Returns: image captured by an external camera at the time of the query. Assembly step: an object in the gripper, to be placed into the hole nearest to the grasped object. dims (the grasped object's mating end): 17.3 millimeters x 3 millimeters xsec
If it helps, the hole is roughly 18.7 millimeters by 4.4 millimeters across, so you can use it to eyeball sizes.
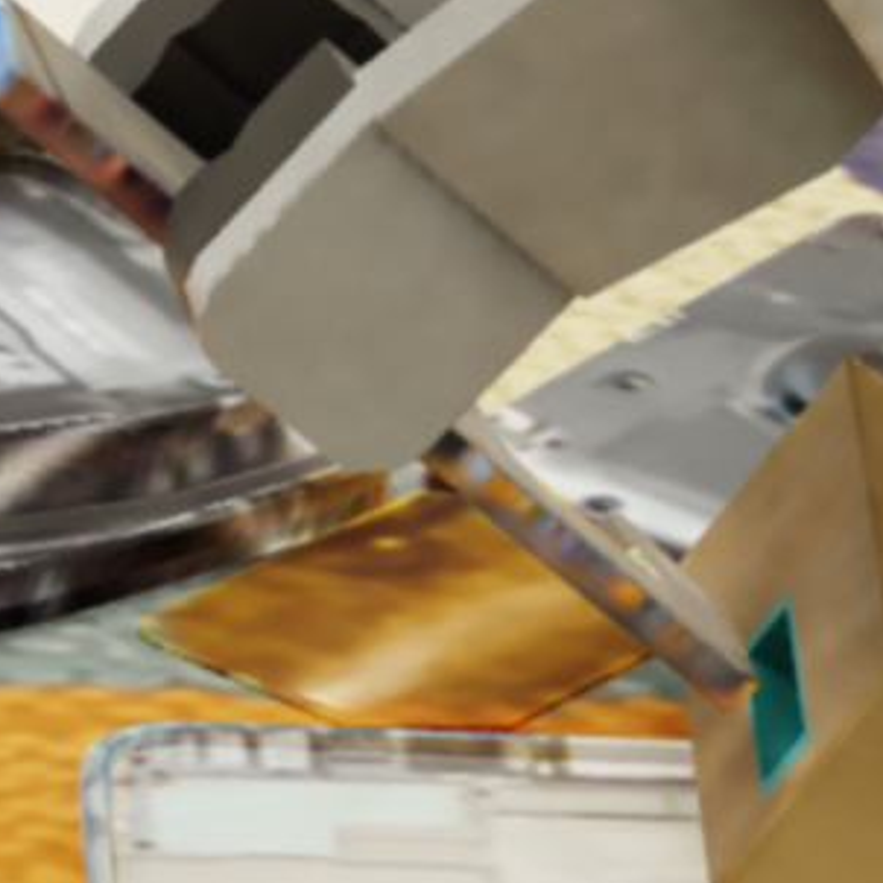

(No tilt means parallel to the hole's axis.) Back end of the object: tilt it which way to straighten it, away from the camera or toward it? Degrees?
Away from the camera, 7°
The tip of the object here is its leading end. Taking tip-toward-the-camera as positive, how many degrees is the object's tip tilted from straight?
-7 degrees
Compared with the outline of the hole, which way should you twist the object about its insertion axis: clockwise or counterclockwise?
Twist it clockwise.
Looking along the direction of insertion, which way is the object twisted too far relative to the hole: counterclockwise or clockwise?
counterclockwise
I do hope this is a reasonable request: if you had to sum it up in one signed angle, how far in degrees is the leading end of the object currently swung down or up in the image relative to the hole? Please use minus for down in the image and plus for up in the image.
-6°
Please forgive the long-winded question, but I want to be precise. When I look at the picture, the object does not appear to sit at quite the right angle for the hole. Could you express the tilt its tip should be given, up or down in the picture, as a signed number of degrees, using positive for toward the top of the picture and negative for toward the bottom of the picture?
+6°
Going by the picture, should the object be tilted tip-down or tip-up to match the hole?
tip-up
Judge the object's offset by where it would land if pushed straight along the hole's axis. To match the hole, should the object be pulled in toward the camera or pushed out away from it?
Pushed out
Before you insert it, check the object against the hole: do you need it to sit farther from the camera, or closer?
Farther
